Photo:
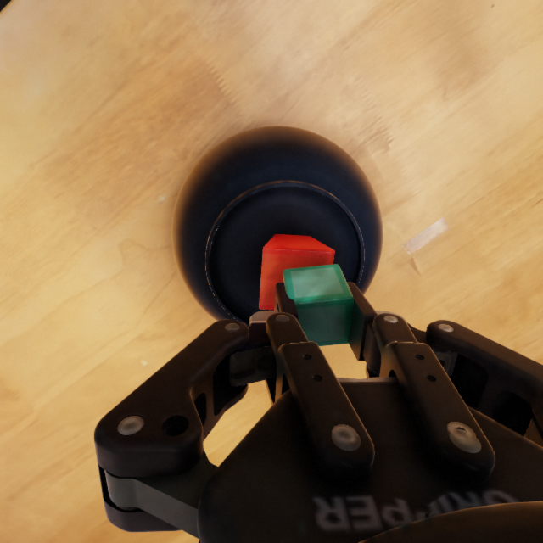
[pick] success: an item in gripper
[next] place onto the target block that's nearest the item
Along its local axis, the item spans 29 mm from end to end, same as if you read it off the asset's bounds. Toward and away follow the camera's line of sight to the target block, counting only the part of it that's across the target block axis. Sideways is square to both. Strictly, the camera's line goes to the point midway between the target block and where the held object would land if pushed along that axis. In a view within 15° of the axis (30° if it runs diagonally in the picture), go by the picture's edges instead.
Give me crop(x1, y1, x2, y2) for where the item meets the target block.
crop(210, 200, 390, 380)
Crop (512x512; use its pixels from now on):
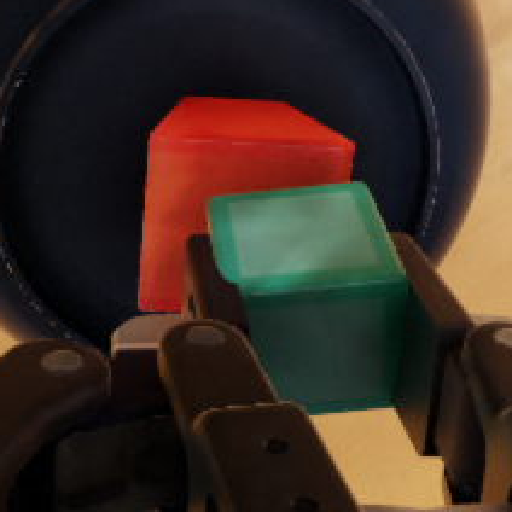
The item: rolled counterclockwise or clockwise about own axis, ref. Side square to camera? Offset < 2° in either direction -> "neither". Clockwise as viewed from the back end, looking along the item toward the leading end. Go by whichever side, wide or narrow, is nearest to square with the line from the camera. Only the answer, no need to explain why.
clockwise
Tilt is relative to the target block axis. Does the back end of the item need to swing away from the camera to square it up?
No
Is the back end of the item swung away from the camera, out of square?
Yes
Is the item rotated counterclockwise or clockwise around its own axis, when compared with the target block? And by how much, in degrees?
counterclockwise, 10°
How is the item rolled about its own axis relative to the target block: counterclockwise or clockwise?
counterclockwise
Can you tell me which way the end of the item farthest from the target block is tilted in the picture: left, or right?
Left
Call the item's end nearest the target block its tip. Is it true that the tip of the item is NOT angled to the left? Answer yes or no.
yes
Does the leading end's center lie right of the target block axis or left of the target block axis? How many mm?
right, 6 mm
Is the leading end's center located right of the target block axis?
yes
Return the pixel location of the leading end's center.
(287, 250)
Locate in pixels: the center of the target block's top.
(244, 230)
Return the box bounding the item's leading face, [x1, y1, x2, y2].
[205, 177, 366, 316]
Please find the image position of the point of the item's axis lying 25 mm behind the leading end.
(311, 337)
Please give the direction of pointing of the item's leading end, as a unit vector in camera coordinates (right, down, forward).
[-0.05, -0.52, 0.85]
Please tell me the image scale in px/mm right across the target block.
5.1
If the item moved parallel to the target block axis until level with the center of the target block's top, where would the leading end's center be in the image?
(274, 220)
